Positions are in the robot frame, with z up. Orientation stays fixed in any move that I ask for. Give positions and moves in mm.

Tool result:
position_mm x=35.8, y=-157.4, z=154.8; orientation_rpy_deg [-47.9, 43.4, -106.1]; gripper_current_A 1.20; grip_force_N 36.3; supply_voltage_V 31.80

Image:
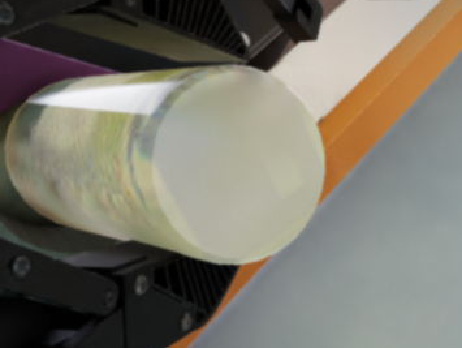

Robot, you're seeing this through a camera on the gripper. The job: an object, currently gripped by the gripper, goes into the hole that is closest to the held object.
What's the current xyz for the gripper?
x=35.8, y=-157.4, z=154.8
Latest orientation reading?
[-47.9, 43.4, -106.1]
